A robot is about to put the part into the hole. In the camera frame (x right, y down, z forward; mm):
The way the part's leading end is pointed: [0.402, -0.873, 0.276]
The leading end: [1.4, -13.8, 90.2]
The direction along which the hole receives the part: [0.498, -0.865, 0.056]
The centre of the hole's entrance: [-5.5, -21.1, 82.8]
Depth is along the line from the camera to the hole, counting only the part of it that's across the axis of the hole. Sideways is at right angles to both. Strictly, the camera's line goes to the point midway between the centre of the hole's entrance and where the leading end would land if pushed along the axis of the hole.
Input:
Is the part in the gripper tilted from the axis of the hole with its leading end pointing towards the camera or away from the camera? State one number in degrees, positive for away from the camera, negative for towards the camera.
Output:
13
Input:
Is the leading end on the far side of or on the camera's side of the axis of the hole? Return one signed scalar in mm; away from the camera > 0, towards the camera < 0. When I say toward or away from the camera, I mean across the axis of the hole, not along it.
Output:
6.3
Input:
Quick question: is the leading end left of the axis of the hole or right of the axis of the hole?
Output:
right
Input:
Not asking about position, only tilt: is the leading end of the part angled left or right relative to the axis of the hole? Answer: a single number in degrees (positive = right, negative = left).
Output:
-3
